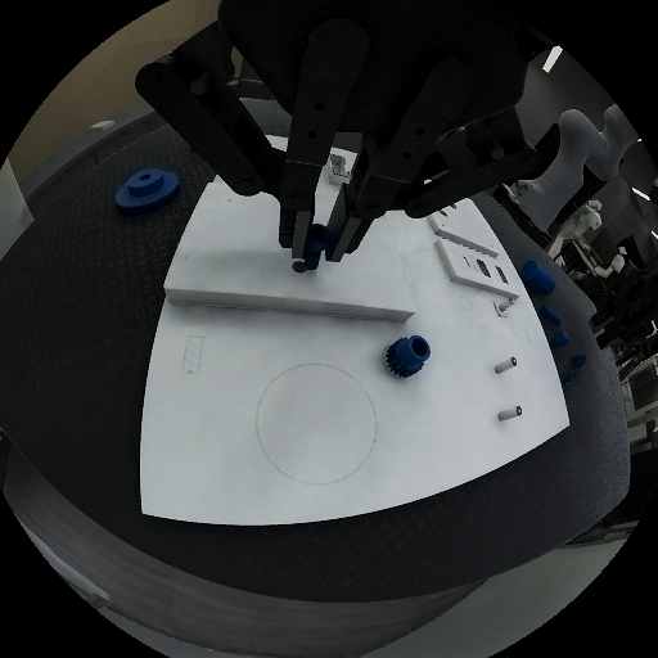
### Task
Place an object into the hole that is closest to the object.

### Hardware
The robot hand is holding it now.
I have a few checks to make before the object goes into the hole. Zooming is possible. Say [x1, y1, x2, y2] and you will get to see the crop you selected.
[250, 160, 380, 290]
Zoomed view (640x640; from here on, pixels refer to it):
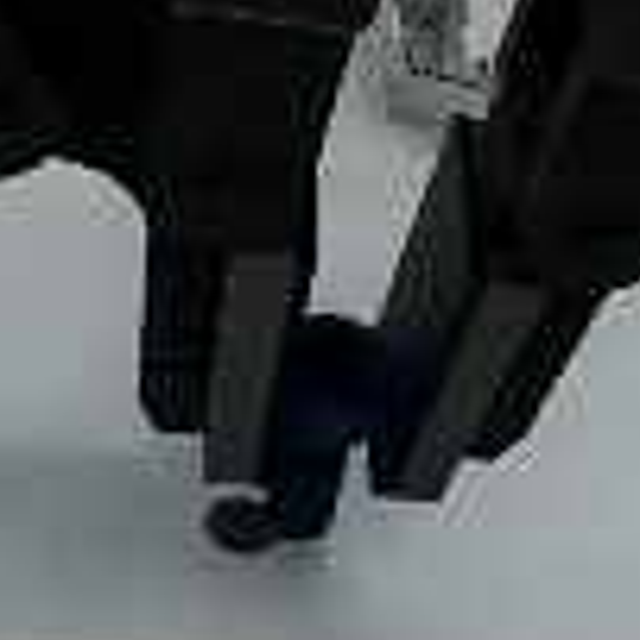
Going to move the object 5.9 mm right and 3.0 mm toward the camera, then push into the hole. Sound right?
Not yet. That move goes the wrong way. Swing the object's tail end 5° right and 9° away from the camera, pivoting on its lower end. Shift the object 5.9 mm left and 3.0 mm toward the camera. Then push it straight in.
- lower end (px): [298, 515]
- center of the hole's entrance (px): [242, 525]
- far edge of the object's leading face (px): [306, 489]
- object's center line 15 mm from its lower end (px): [315, 438]
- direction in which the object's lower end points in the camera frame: [-0.18, 0.35, 0.92]
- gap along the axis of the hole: 1.4 mm
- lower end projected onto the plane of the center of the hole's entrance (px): [295, 523]
